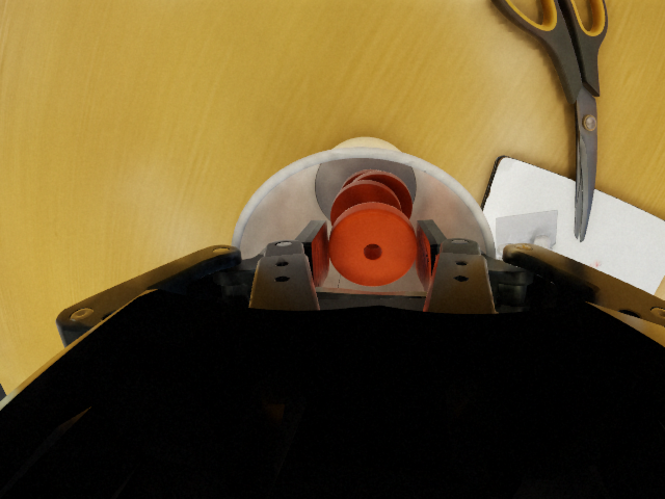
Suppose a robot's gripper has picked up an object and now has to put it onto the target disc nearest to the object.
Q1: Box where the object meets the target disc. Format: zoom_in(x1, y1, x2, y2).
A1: zoom_in(310, 140, 500, 330)
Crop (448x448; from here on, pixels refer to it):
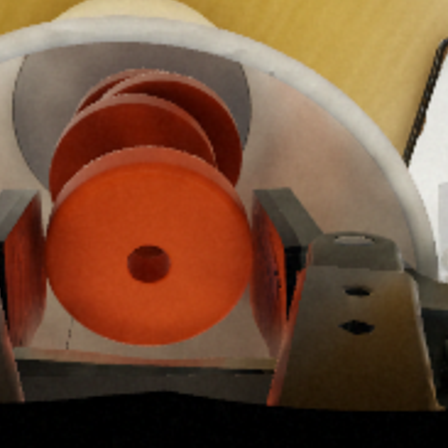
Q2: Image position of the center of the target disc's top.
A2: [133, 187]
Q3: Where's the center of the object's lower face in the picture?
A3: [148, 236]
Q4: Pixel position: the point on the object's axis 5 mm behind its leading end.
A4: [148, 250]
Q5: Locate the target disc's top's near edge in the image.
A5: [134, 106]
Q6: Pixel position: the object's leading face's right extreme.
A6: [248, 237]
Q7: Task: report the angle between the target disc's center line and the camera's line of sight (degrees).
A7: 23°
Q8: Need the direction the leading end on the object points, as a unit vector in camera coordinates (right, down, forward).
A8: [0.09, -0.52, 0.85]
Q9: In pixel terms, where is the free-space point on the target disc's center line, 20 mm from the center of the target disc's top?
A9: [132, 228]
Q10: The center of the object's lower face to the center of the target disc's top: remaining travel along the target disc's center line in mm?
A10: 27.7 mm
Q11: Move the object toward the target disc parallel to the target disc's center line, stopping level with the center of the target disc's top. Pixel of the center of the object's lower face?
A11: [147, 179]
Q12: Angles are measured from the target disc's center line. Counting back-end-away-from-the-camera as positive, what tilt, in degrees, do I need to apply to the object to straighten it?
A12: -3 degrees
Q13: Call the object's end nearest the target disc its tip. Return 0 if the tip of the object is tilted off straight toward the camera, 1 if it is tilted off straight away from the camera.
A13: 0
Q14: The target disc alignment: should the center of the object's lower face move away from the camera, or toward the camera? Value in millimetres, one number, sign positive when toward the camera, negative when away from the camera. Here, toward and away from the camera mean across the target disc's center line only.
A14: -2.0
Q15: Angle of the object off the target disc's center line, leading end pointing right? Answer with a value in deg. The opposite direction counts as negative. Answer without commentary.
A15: 0
